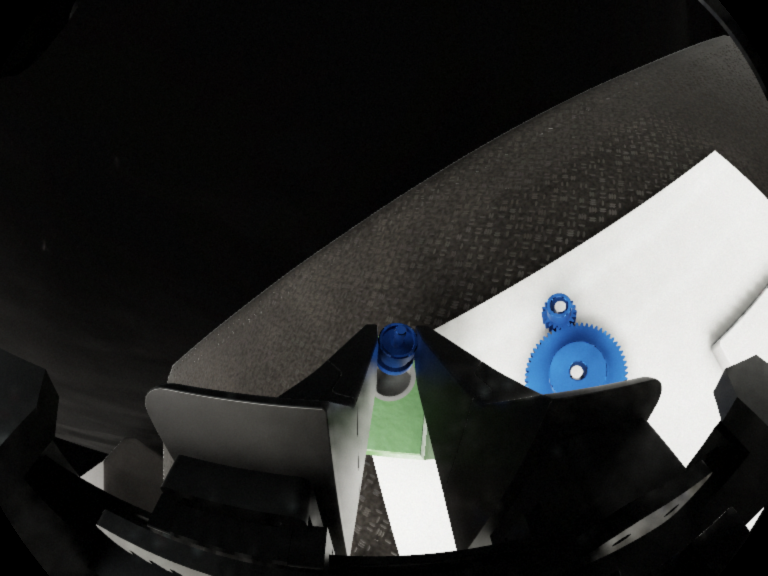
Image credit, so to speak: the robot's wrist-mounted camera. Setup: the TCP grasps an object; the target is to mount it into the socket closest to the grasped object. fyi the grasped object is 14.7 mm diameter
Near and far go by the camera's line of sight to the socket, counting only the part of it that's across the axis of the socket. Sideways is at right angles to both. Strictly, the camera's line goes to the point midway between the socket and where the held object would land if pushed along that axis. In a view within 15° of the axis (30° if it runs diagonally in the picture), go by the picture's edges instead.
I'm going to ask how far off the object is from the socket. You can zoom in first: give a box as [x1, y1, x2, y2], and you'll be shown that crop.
[350, 270, 500, 420]
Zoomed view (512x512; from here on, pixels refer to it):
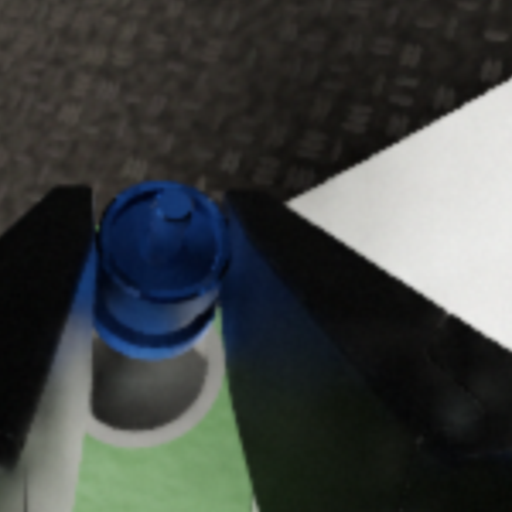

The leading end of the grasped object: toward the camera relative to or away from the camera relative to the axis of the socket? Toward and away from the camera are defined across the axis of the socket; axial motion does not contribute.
Toward

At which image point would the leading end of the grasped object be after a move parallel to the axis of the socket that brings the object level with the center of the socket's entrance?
(197, 416)

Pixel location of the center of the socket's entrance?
(139, 366)

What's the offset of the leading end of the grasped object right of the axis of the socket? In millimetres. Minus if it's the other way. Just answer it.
4.8

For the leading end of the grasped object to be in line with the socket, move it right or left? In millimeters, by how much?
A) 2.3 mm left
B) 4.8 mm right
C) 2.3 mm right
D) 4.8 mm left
D

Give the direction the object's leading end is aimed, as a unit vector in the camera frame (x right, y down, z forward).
[-0.07, 0.59, 0.81]

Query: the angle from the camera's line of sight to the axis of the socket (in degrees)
23

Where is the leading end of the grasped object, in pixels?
(150, 299)

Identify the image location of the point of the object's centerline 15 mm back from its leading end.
(165, 239)

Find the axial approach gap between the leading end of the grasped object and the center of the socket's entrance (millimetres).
41.7

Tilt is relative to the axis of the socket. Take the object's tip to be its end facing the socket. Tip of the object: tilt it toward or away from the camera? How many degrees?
Toward, 8°

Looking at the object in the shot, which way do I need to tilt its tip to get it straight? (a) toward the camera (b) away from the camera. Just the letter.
a

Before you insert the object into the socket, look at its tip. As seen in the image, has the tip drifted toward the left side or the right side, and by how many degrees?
The left side, 13 degrees

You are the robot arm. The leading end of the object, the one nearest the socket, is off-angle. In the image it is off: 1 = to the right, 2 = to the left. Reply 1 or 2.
2
